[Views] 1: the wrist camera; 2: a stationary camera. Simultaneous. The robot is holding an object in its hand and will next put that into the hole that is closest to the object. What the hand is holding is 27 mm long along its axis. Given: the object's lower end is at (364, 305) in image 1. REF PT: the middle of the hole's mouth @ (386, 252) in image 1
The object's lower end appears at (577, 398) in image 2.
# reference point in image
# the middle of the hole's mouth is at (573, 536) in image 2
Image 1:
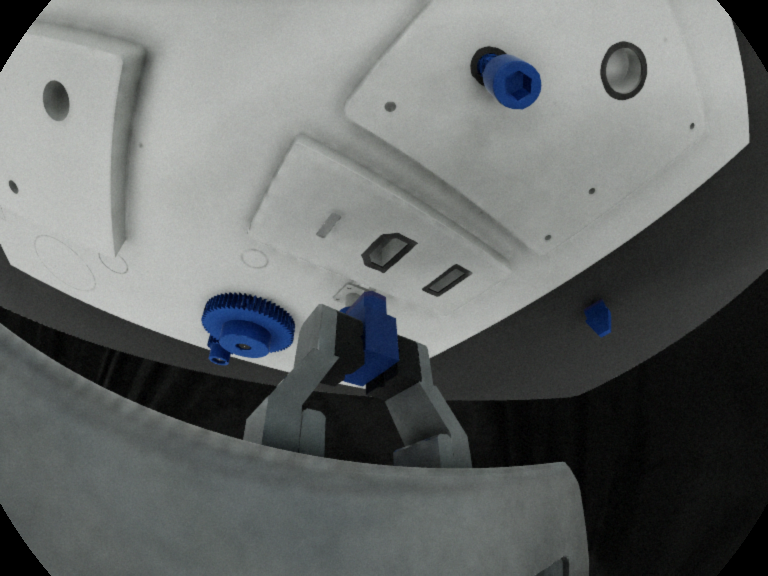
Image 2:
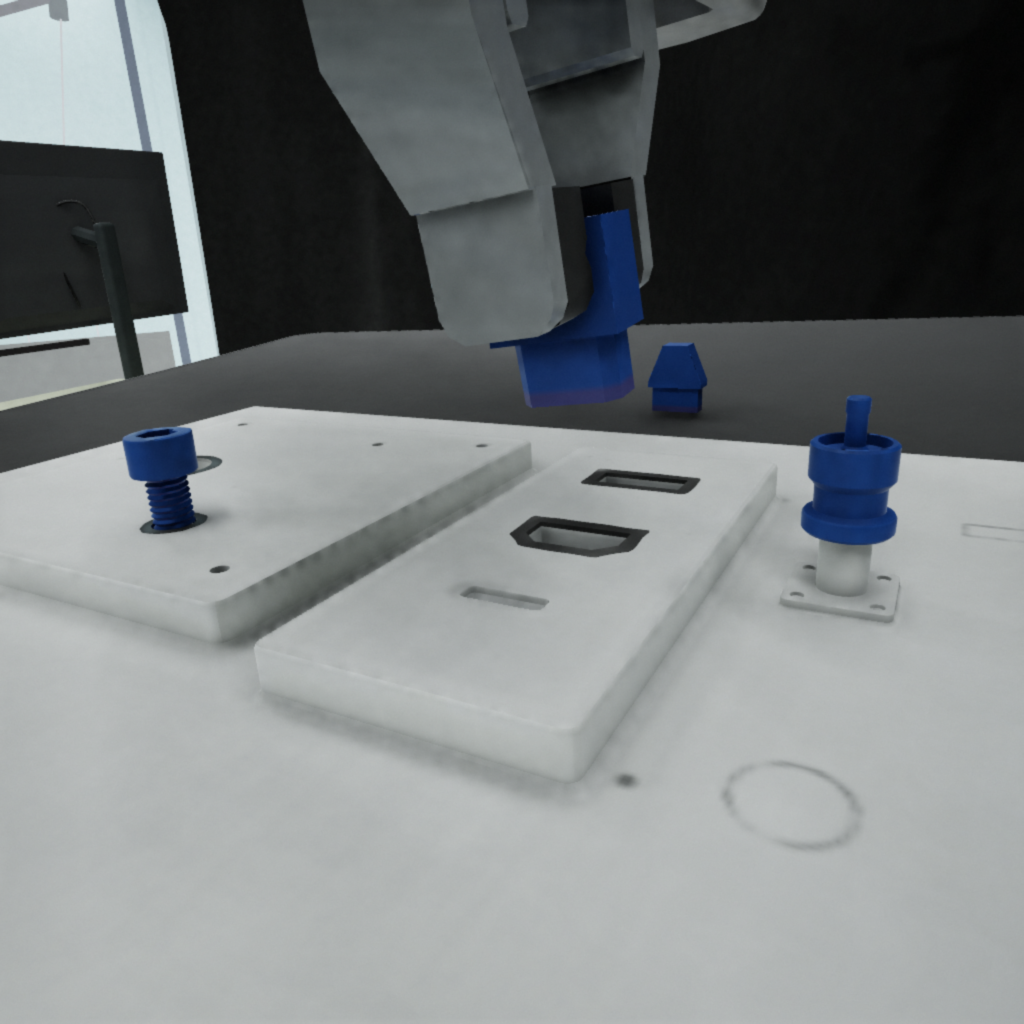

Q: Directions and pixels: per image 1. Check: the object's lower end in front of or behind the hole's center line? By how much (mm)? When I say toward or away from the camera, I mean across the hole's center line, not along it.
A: in front, 1 mm

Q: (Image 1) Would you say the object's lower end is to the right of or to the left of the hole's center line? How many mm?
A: left, 9 mm

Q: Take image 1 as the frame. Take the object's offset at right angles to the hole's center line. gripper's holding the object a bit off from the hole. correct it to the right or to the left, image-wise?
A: to the right

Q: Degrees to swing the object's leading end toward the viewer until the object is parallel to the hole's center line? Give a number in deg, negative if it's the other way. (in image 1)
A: +8.2

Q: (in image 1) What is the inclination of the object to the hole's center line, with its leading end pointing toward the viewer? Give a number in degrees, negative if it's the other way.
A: -8.2

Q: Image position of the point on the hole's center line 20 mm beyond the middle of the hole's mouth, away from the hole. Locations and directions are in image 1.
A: (388, 290)

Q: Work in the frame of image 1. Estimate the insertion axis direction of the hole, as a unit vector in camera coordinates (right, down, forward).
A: [-0.04, -0.81, 0.59]

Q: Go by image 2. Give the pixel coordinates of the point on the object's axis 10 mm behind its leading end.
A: (567, 336)

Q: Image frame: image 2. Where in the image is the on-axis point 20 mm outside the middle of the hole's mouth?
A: (571, 429)

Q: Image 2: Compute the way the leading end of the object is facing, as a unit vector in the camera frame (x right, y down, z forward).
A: [0.19, 0.92, 0.34]

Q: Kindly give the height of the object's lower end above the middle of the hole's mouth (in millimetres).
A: 27 mm

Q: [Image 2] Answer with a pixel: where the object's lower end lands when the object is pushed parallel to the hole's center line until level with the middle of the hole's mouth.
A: (580, 555)

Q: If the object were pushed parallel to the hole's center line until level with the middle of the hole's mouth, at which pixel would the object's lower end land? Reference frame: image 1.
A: (364, 251)
